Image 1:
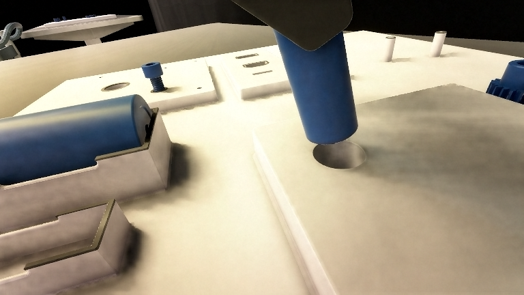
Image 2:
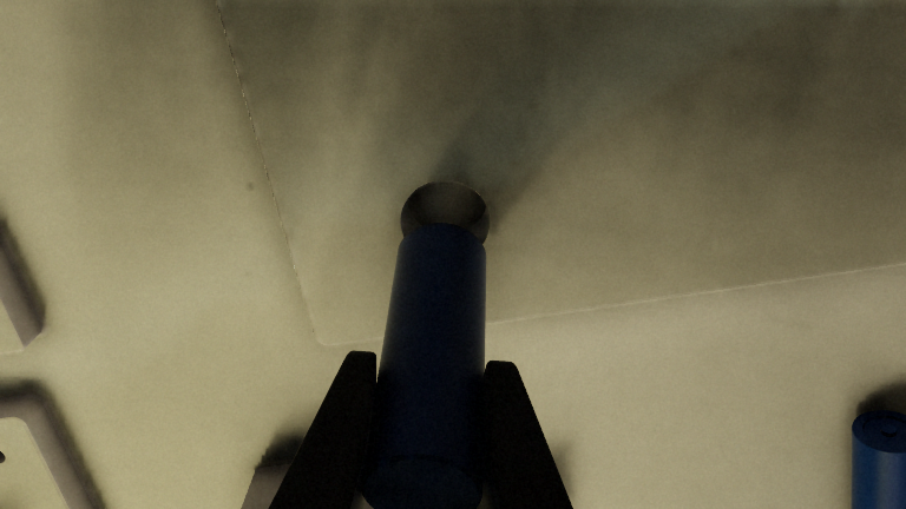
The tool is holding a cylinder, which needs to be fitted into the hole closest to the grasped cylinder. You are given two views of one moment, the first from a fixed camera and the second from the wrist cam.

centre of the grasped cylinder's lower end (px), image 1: [331, 130]
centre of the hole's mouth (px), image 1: [338, 152]
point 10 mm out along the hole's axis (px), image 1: [340, 126]
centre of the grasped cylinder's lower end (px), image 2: [441, 256]
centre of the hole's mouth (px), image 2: [445, 222]
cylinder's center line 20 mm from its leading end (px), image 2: [435, 335]
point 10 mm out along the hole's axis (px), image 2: [443, 244]
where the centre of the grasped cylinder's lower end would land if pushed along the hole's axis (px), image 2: [443, 236]
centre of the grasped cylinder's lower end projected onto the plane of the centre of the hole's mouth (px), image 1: [329, 153]

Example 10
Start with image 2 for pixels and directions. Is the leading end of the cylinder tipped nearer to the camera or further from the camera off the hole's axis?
nearer

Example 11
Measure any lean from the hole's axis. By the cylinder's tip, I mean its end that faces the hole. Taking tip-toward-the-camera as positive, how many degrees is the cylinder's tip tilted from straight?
14 degrees

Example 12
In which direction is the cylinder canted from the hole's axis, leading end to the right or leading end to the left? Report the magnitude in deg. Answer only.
0°

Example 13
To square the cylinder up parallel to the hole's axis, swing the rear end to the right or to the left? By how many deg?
0°

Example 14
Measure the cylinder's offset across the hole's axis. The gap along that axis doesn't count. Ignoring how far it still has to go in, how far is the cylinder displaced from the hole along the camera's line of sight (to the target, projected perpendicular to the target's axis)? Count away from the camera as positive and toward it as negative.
+3.0 mm
